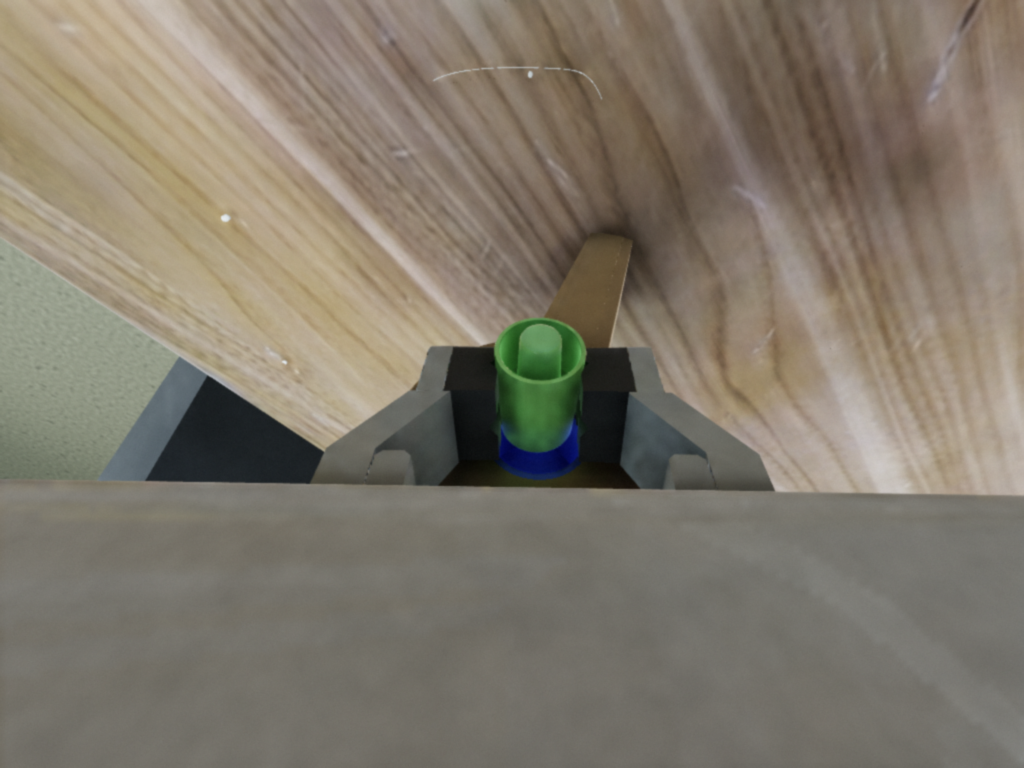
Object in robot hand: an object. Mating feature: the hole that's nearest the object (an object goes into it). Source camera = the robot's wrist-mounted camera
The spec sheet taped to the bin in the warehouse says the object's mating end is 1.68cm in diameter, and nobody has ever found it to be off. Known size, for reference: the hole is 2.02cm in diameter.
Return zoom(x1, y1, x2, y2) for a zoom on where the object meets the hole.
zoom(390, 310, 640, 560)
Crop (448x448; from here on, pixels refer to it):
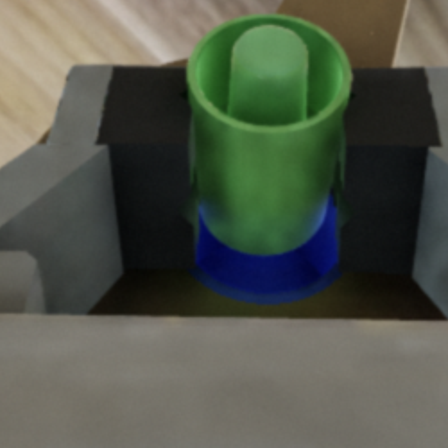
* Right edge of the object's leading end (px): [326, 207]
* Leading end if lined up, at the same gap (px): [264, 218]
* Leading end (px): [262, 202]
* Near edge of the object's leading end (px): [257, 256]
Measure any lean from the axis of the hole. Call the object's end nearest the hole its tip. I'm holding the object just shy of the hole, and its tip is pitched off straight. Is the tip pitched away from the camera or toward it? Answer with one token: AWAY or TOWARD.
AWAY
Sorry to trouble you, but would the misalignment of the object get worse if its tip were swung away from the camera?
Yes
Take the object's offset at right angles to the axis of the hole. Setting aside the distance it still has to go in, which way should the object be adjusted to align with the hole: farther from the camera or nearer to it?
Nearer
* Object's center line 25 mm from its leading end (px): [269, 62]
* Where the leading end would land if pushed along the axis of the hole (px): [261, 209]
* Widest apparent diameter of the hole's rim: 164 px
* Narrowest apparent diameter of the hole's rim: 128 px
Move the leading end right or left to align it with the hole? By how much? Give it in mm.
0 mm
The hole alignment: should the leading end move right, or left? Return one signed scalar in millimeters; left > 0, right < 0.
0
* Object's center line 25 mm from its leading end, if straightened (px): [275, 49]
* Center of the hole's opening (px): [263, 225]
